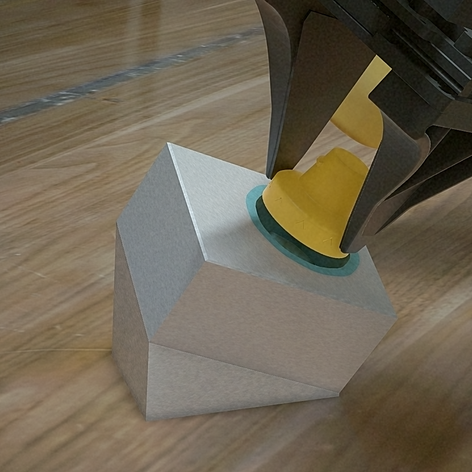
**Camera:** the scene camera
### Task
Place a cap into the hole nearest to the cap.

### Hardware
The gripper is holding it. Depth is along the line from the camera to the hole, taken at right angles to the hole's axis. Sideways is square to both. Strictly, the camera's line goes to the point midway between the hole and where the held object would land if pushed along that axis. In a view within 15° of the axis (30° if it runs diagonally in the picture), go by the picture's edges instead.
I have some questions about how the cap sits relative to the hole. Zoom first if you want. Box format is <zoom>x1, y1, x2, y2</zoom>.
<zoom>200, 100, 390, 290</zoom>
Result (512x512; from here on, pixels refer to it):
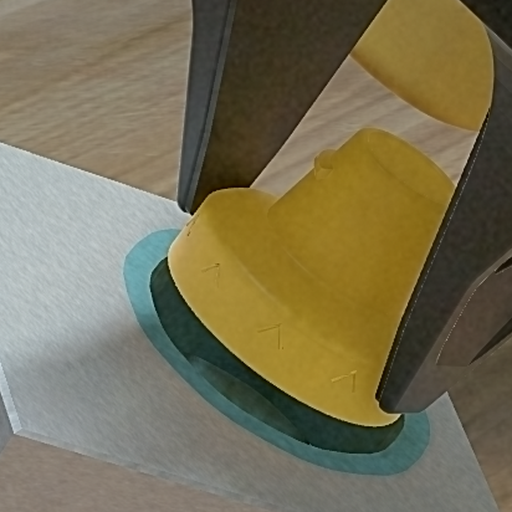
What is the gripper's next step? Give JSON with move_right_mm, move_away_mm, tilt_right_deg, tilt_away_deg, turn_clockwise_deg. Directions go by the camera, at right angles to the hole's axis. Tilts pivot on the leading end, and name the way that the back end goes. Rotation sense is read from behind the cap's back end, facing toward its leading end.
{"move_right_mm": 0.8, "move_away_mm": 0.1, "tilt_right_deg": -2, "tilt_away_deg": -6, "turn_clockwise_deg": 0}
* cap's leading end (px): (285, 330)
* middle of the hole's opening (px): (278, 350)
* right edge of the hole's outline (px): (399, 437)
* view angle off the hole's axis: 63°
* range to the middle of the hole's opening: 62.4 cm
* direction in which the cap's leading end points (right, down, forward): [-0.56, 0.74, 0.38]
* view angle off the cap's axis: 70°
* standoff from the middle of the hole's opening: 3.2 mm
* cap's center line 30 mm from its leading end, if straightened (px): (398, 173)
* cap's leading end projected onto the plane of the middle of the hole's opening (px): (273, 346)
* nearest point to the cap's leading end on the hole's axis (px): (289, 333)
